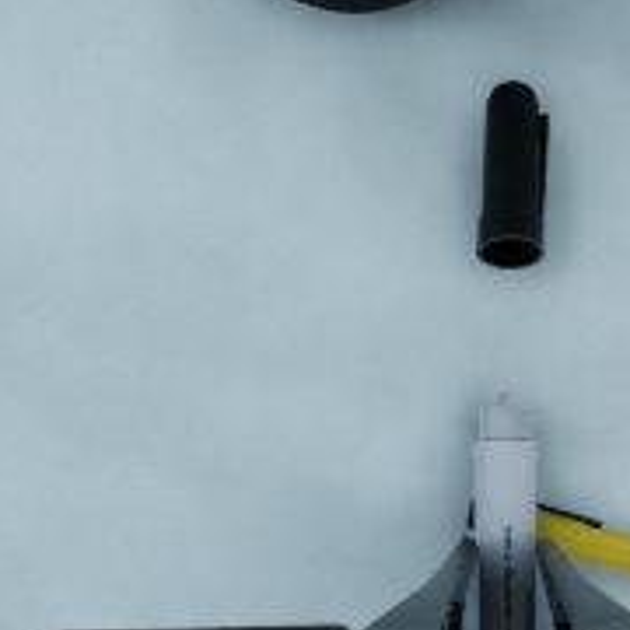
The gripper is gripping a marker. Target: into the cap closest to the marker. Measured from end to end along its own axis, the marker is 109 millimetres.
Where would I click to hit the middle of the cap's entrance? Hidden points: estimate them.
[510, 253]
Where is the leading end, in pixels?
[507, 389]
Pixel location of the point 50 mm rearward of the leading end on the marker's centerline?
[507, 590]
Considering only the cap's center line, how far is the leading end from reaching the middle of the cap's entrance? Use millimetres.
31 mm
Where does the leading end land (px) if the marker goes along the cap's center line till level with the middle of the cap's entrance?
[508, 253]
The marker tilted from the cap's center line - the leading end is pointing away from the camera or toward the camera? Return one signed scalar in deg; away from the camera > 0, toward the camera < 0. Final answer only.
-0.1
